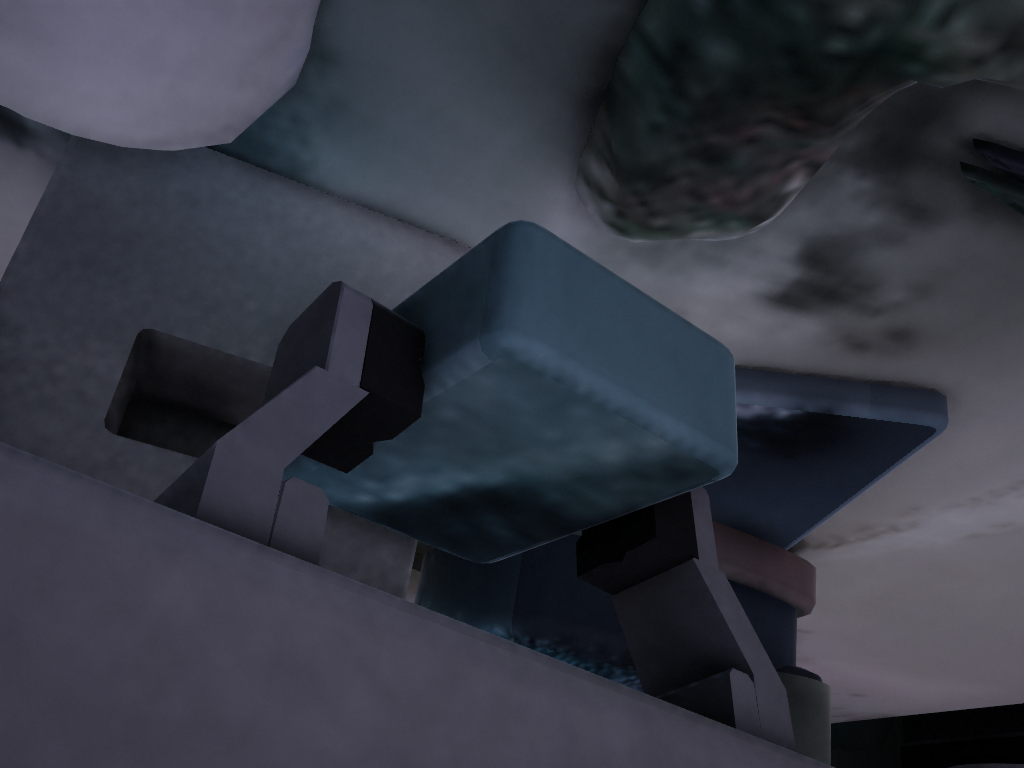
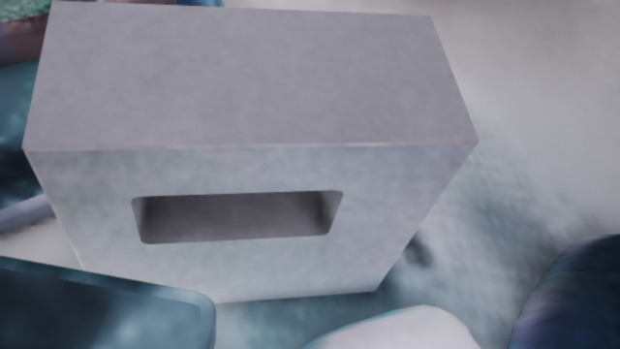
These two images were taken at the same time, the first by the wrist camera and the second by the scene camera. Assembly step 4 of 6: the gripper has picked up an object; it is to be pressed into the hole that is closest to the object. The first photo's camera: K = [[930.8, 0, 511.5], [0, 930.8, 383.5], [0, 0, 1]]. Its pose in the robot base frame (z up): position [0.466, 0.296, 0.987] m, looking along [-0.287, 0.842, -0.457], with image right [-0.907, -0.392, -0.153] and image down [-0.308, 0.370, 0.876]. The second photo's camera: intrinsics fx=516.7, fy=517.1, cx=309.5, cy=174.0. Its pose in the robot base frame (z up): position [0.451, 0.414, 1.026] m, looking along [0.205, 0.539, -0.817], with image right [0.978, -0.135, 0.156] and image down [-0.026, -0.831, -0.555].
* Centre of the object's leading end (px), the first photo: (392, 477)
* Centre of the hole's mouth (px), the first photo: (244, 413)
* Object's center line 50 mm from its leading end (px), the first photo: (576, 376)
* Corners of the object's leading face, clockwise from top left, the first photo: (300, 381), (492, 470), (479, 568), (271, 485)
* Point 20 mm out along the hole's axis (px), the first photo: (261, 375)
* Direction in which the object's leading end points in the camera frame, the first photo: [-0.63, 0.36, 0.69]
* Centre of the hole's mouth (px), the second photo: (239, 218)
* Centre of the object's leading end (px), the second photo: (102, 286)
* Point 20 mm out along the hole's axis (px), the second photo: (245, 298)
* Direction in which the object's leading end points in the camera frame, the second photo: [0.14, -0.86, 0.49]
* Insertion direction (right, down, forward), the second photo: [-0.13, -0.83, 0.54]
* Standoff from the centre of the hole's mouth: 19.8 mm
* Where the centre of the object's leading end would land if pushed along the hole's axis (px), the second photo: (110, 197)
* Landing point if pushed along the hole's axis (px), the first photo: (364, 505)
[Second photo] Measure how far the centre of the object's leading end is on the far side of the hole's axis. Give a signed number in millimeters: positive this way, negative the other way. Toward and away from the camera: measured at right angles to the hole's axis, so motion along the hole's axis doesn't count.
-10.2
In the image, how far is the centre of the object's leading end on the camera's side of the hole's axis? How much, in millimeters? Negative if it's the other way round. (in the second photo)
10.2
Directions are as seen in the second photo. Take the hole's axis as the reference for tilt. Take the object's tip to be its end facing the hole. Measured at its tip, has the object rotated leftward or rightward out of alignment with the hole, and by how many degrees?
Rightward, 14.6°
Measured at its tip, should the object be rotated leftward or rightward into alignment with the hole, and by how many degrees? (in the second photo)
Leftward, 14.6°
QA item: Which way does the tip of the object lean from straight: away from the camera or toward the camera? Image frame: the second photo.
The tip leans 6.7° toward the camera.
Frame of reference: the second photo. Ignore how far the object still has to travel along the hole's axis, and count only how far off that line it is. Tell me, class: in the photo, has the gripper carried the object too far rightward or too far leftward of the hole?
It has carried it too far leftward.
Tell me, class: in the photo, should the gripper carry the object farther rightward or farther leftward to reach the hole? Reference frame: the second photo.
It should carry it farther rightward.
